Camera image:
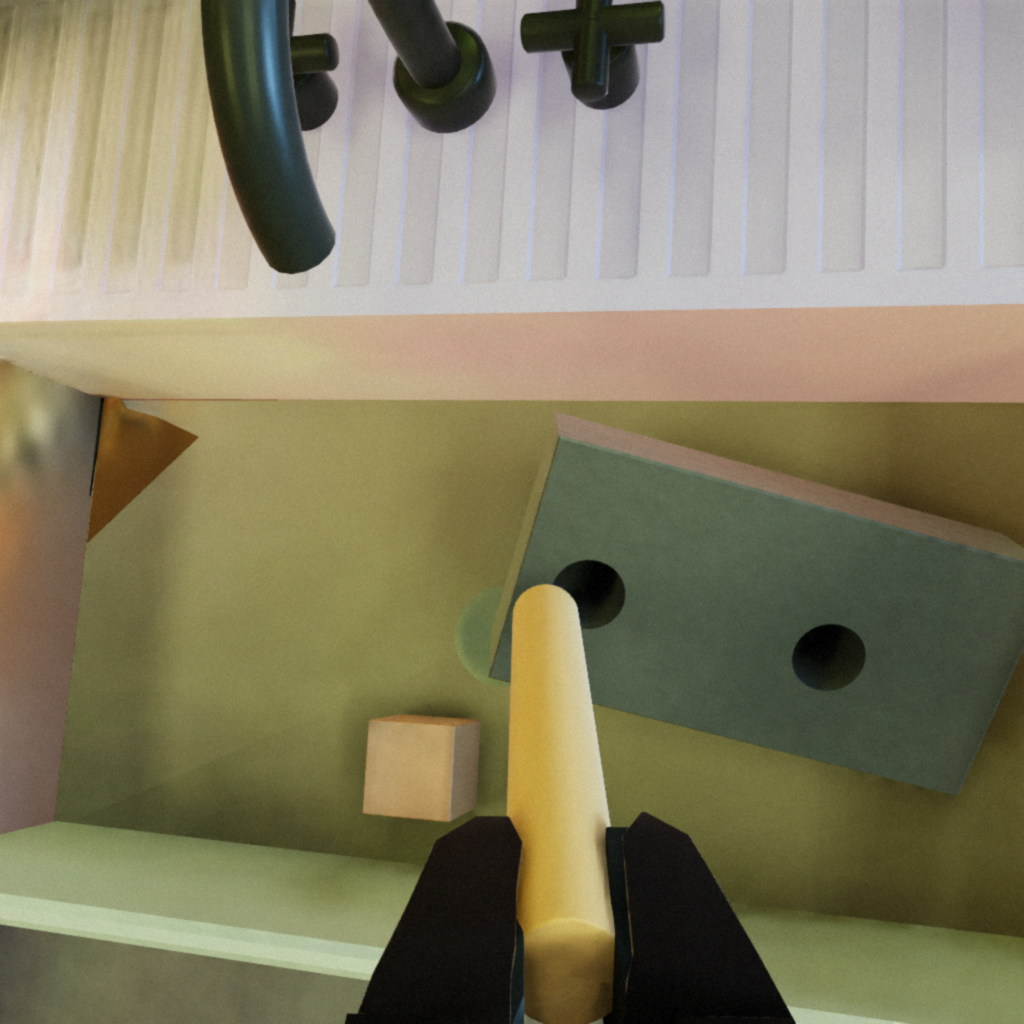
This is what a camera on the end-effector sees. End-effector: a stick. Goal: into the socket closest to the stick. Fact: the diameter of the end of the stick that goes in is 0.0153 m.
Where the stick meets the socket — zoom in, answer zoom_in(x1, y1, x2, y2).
zoom_in(420, 480, 680, 740)
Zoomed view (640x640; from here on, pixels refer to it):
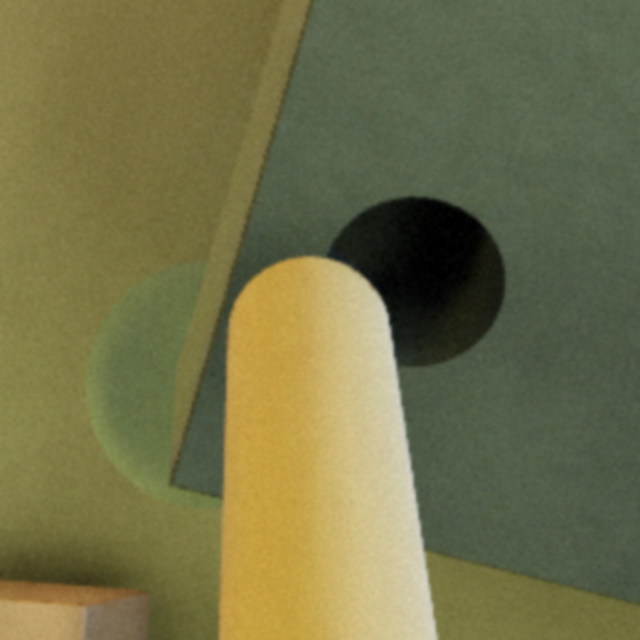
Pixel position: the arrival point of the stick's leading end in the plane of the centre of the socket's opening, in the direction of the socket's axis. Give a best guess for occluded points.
(304, 263)
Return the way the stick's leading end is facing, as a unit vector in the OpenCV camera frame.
[0.00, -0.26, 0.97]
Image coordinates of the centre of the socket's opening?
(413, 282)
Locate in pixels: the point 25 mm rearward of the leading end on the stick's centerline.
(318, 439)
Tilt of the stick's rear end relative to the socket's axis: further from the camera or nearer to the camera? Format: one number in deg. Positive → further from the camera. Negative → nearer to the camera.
-1
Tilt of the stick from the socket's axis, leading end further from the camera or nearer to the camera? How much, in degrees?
1° further
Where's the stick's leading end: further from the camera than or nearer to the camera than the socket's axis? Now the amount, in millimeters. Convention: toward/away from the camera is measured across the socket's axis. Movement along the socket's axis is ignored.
3.4 mm nearer
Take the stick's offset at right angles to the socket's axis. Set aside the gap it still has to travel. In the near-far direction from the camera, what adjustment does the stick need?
Move it farther from the camera.
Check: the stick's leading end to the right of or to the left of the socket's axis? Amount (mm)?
10.6 mm left
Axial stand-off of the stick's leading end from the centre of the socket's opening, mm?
18.2 mm
